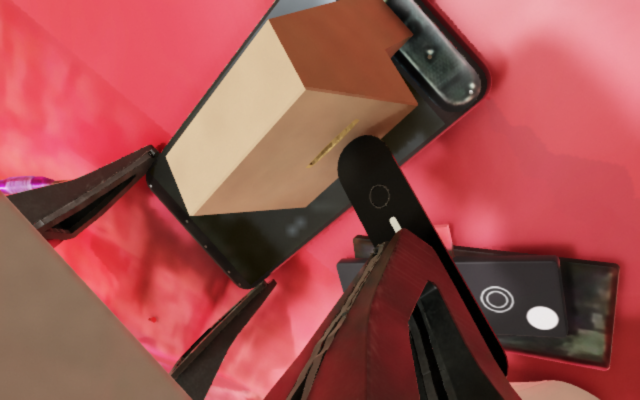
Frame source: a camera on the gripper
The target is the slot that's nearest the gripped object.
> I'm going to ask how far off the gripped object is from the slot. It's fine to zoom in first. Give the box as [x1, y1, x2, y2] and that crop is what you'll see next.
[280, 90, 470, 280]
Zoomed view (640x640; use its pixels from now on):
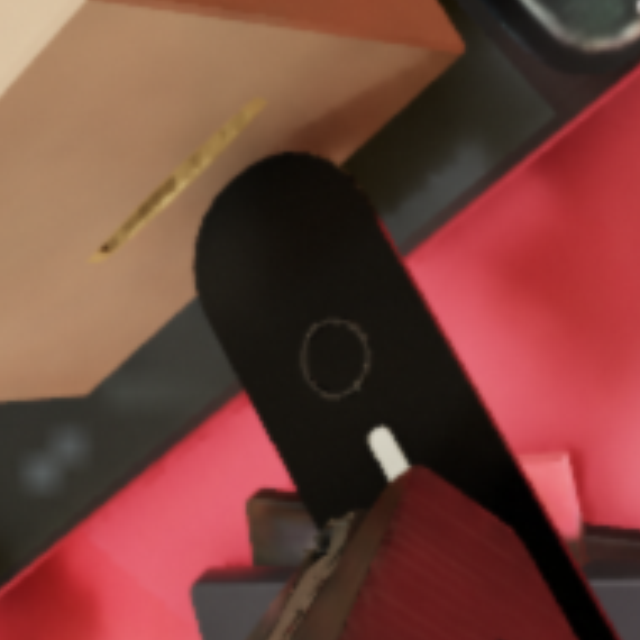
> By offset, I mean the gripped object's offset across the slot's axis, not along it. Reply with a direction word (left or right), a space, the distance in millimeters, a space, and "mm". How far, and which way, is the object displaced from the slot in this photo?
right 5.0 mm
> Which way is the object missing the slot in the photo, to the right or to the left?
It's missing it to the right.
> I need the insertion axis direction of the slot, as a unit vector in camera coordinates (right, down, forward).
[-0.42, -0.84, 0.34]
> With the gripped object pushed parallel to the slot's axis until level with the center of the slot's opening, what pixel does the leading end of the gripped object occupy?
[236, 169]
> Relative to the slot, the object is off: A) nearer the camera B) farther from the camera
B
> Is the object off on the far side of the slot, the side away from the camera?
Yes
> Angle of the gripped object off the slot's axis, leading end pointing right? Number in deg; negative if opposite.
0.0
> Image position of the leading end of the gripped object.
[240, 176]
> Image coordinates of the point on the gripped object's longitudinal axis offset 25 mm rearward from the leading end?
[382, 436]
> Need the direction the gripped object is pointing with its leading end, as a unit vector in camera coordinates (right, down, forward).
[-0.43, -0.85, 0.32]
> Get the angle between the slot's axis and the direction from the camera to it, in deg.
65.7°
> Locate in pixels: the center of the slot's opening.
[175, 184]
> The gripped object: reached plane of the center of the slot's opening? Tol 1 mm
Yes
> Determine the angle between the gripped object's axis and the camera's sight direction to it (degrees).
67.5°
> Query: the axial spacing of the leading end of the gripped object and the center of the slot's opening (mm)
0.6 mm
